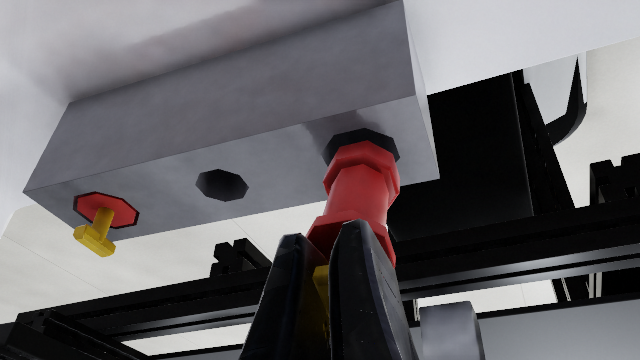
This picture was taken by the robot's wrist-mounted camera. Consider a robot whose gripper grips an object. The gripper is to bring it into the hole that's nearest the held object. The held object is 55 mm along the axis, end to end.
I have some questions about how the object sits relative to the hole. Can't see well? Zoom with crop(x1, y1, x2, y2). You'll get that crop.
crop(260, 80, 490, 310)
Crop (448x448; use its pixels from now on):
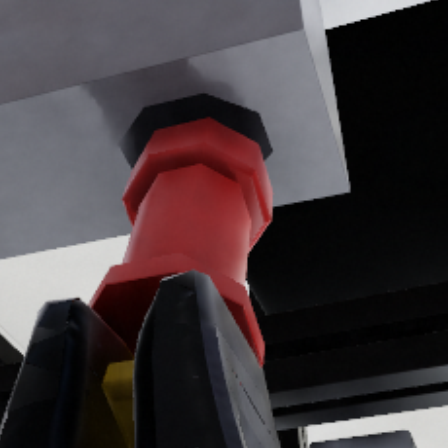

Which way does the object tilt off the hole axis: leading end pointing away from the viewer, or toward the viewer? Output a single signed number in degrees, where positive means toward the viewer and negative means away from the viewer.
-23

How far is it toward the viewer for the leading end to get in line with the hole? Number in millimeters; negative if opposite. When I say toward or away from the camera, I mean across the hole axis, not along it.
0

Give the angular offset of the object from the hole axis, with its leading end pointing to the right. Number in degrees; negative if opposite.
6

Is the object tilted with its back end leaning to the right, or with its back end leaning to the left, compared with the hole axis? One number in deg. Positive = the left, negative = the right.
6
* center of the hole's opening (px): (195, 147)
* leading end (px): (201, 179)
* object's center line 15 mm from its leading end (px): (191, 232)
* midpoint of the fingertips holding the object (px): (151, 340)
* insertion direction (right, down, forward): [0.03, -0.78, 0.62]
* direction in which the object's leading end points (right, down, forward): [0.17, -0.47, 0.86]
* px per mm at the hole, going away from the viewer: 4.4
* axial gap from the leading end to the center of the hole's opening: 6 mm
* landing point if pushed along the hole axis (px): (200, 145)
